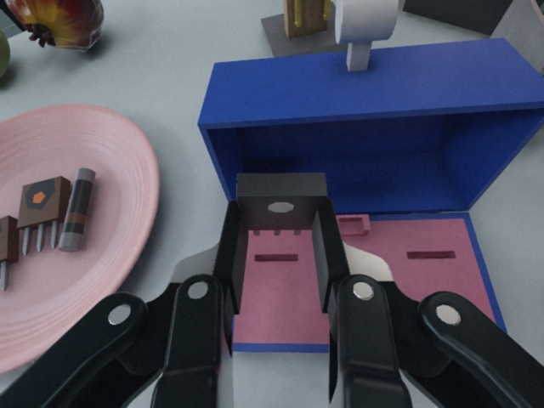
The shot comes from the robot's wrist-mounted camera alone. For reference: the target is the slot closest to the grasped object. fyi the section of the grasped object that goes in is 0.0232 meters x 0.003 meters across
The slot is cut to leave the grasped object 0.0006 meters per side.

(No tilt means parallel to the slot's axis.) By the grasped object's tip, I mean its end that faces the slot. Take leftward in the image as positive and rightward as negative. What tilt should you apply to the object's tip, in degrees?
-6°
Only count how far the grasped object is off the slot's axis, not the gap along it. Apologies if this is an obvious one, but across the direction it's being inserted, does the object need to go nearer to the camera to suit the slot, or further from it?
nearer
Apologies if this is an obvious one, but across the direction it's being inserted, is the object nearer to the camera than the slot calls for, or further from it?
further
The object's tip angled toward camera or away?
away
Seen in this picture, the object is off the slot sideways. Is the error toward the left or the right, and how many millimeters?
Toward the right, 3.9 mm
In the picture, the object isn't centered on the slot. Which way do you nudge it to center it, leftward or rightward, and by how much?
Leftward, 3.9 mm
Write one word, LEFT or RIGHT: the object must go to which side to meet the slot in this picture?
LEFT
